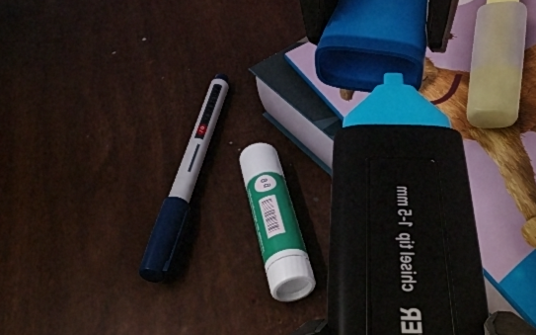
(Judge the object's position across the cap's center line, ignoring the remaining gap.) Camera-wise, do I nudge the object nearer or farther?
farther

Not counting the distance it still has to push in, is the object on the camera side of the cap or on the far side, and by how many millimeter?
On the camera side, 1.9 mm.

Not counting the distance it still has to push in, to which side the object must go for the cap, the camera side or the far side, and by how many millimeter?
To the far side, 1.9 mm.

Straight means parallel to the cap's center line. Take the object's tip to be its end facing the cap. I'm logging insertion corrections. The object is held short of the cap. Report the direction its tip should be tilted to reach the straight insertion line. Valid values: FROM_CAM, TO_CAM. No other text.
TO_CAM

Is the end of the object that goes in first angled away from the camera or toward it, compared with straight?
away

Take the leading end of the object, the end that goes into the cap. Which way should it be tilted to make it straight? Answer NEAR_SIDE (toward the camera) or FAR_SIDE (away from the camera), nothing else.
NEAR_SIDE

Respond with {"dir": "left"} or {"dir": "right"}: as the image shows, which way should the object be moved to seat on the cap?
{"dir": "left"}

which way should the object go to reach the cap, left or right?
left

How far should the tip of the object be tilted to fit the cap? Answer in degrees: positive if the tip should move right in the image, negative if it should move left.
+9°

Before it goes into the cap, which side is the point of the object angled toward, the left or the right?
It's angled toward the left.
